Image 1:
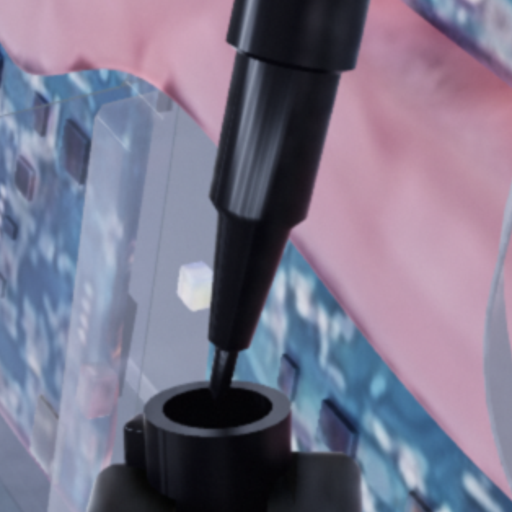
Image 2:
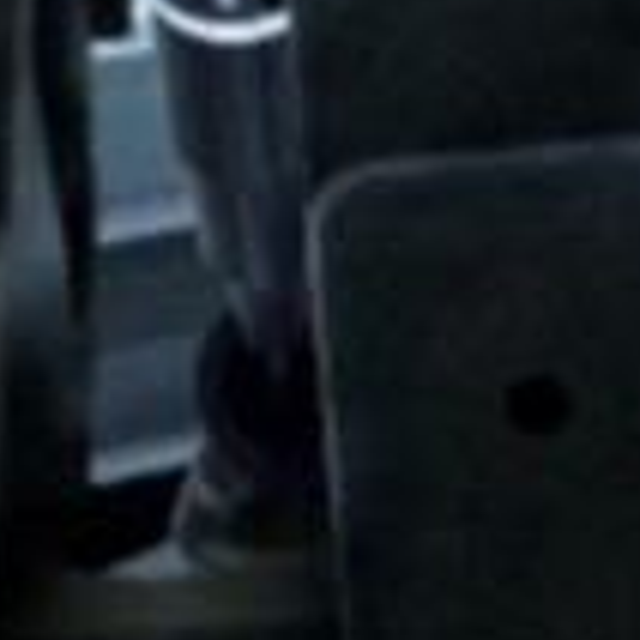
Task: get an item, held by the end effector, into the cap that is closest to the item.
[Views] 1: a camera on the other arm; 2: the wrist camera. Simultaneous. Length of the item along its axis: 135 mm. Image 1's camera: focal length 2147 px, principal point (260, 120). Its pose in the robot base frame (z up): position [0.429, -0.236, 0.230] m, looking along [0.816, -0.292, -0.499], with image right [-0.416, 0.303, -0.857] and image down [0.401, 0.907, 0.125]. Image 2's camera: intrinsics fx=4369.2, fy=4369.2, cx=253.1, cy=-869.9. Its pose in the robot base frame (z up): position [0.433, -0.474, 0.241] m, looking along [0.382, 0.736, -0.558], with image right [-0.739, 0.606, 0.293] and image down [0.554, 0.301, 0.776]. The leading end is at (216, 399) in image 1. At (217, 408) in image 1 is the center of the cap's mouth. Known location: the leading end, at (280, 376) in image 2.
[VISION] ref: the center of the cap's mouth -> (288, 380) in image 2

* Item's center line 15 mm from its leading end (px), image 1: (258, 206)
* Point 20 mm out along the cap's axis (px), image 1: (209, 149)
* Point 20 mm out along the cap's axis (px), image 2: (279, 267)
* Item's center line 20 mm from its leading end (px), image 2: (259, 180)
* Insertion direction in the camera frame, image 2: [0.03, 0.55, 0.84]
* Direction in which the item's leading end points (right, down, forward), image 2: [0.06, 0.73, 0.68]
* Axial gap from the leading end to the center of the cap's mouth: 0.5 mm
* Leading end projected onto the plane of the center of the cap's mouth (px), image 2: (280, 379)
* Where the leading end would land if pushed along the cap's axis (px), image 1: (216, 406)
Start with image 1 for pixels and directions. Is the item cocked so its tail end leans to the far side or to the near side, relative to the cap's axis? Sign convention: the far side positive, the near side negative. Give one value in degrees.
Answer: 5
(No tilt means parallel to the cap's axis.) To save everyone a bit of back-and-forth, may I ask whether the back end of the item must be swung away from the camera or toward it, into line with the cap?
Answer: Toward
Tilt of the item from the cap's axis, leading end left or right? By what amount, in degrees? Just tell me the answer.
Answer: Left, 13 deg
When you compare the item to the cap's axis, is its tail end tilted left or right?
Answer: Right
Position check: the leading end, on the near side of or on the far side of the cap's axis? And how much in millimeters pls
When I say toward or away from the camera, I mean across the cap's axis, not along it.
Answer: Far side, 0.5 mm
